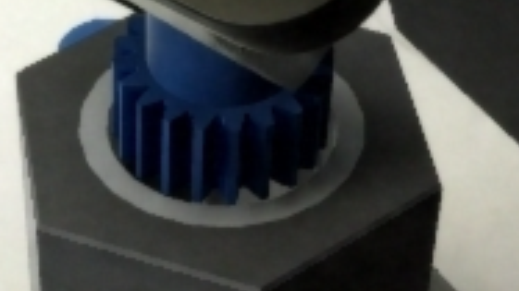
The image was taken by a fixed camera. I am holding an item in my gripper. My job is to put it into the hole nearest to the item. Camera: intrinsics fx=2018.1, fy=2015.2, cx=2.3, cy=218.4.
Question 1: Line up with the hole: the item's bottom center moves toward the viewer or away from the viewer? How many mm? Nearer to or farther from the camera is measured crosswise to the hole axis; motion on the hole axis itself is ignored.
2.3 mm away
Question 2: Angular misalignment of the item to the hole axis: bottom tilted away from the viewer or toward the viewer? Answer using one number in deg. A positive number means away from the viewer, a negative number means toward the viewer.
0
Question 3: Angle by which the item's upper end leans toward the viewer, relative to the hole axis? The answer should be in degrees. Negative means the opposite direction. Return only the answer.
0
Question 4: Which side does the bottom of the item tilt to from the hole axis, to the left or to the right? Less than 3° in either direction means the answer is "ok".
ok
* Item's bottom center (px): [219, 128]
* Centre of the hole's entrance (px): [221, 125]
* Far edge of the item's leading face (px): [221, 57]
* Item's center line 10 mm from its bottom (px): [223, 57]
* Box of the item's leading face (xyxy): [114, 58, 326, 204]
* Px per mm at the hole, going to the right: 9.4
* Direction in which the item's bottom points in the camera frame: [0.04, 0.69, 0.72]
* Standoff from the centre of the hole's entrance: 1.6 mm
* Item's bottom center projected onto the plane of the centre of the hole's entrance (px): [219, 140]
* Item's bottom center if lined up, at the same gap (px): [221, 113]
